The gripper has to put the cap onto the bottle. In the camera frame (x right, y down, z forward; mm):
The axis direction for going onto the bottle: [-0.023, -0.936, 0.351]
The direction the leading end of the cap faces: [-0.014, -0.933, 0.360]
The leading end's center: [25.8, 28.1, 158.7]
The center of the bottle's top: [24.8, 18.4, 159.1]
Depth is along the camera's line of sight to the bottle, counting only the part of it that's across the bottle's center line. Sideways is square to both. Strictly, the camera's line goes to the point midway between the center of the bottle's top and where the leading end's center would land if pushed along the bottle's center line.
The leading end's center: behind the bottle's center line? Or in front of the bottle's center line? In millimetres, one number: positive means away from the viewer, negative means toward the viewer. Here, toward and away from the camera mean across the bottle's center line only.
3.1

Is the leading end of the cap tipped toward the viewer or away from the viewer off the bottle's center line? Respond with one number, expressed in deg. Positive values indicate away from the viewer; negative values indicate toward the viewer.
1

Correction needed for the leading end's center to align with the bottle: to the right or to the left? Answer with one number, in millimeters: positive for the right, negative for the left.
-0.4
